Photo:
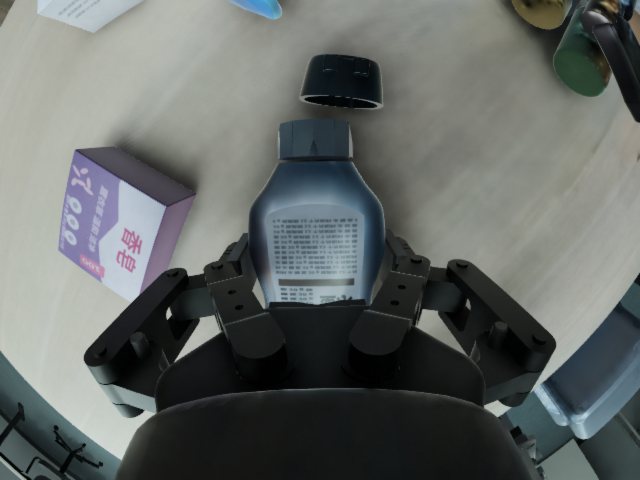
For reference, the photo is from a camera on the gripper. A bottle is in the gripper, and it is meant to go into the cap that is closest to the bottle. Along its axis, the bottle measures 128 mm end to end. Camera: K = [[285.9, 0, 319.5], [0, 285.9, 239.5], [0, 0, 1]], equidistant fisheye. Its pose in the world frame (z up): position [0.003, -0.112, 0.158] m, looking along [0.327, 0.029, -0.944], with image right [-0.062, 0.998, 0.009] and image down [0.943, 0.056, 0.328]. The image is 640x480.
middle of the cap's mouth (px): (340,102)
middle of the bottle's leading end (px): (314,125)
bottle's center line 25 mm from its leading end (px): (315,177)
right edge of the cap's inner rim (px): (377,106)
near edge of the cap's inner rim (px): (343,97)
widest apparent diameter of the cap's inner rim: 73 px
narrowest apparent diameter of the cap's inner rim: 10 px
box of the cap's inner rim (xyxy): [304, 96, 377, 108]
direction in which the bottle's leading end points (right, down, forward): [-0.02, -0.97, -0.23]
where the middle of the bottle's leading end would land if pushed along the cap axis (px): (316,100)
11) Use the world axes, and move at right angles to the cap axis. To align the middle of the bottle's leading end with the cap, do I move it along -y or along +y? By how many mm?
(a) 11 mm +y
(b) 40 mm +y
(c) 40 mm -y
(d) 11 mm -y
a
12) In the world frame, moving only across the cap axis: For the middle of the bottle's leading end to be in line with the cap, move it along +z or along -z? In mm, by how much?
Unclear from this view: probably between 5 mm -z and 8 mm +z. I'd look again from closer, or from another side.
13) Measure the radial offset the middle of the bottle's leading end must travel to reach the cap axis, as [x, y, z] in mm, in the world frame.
[0.3, 11.4, -0.3]
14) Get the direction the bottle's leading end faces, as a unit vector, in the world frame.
[-0.99, -0.08, -0.10]
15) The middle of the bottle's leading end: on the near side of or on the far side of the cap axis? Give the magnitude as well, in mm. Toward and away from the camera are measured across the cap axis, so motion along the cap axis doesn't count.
Unclear from this view: somewhere between 4 mm to the near side and 10 mm to the far side. A closer look or another angle would help.
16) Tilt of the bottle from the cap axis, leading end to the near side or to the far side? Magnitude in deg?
6° to the far side
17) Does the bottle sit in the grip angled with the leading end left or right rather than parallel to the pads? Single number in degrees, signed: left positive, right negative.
-1
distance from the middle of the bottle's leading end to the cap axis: 11 mm
